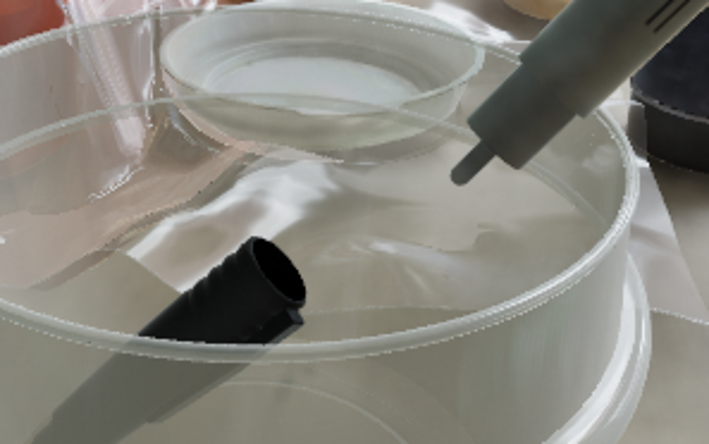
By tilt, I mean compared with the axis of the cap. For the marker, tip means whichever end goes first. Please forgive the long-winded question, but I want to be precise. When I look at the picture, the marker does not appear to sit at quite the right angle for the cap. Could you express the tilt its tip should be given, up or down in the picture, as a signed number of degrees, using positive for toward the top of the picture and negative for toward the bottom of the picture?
+6°
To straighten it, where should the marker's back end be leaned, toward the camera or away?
It should be leaned away from the camera.
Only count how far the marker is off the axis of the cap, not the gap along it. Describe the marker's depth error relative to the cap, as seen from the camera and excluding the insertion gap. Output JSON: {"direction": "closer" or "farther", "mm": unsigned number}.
{"direction": "closer", "mm": 6}
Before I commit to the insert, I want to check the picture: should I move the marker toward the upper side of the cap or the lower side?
Move it toward the upper side in the picture.
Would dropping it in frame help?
No
